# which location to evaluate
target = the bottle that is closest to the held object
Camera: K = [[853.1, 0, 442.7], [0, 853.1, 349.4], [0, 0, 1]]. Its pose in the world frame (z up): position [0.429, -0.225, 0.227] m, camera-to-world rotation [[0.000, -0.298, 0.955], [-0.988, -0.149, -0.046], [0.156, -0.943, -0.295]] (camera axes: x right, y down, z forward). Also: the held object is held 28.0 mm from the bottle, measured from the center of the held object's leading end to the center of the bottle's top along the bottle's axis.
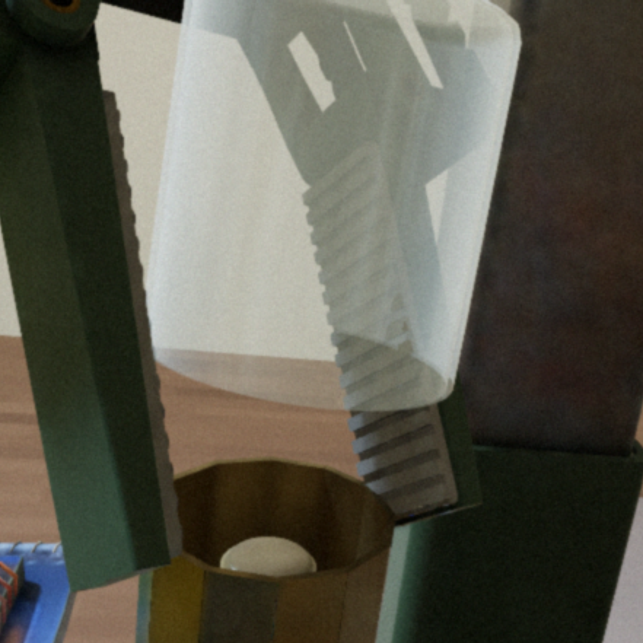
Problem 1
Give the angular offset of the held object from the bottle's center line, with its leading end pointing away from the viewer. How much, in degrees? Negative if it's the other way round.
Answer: -4

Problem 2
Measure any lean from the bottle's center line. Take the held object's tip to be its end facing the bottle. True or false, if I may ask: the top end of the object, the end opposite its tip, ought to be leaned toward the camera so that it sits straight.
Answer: True

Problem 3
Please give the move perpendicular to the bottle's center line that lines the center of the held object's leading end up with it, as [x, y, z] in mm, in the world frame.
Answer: [2.8, 2.0, 0.0]

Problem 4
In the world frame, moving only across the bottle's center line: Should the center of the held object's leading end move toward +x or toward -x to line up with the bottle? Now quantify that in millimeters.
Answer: +x, 3 mm

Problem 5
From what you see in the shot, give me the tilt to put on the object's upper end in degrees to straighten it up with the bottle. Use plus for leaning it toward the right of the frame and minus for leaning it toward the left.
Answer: -3°

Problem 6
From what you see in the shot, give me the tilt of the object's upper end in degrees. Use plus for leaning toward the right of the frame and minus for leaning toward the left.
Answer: 3°

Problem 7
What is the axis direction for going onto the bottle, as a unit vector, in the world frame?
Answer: [0.00, 0.00, -1.00]

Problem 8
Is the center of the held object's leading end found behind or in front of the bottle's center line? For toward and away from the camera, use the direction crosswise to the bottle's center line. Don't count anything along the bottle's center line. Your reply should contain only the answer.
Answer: In front
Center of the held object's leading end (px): (301, 358)
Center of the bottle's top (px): (274, 510)
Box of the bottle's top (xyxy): [144, 456, 394, 581]
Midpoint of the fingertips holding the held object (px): (295, 536)
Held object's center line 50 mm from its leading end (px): (358, 18)
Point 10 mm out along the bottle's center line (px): (280, 455)
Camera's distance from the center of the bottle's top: 14.6 cm
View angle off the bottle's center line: 61°
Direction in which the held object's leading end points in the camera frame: [-0.20, 0.95, 0.22]
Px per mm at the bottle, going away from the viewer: 3.0
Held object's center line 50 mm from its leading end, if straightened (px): (341, 12)
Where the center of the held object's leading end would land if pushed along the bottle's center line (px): (283, 520)
